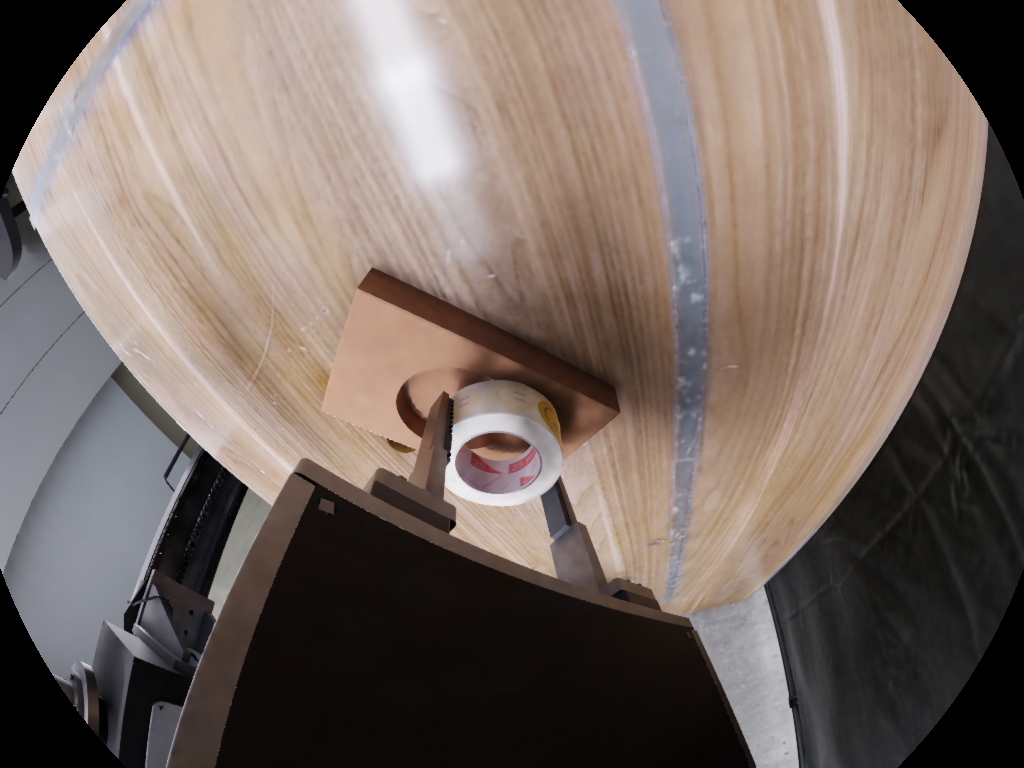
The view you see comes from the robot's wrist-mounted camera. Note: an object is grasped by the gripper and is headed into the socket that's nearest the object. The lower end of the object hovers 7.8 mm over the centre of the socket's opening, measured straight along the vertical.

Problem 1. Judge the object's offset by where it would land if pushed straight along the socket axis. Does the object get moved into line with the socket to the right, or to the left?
left

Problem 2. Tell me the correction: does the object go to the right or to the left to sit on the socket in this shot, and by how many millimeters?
To the left, 25.8 millimeters

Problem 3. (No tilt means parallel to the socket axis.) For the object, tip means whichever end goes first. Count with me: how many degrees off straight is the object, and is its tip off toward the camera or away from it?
12 degrees, away from the camera.

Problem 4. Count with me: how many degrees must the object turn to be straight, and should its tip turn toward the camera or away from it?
12 degrees, toward the camera.
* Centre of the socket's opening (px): (456,413)
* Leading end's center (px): (500,428)
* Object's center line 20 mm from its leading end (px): (498,452)
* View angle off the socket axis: 50°
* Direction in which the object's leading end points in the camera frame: [0.01, -0.53, 0.85]
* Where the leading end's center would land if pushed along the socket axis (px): (500,418)
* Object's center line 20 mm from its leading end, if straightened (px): (498,458)
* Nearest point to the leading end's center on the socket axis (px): (454,423)
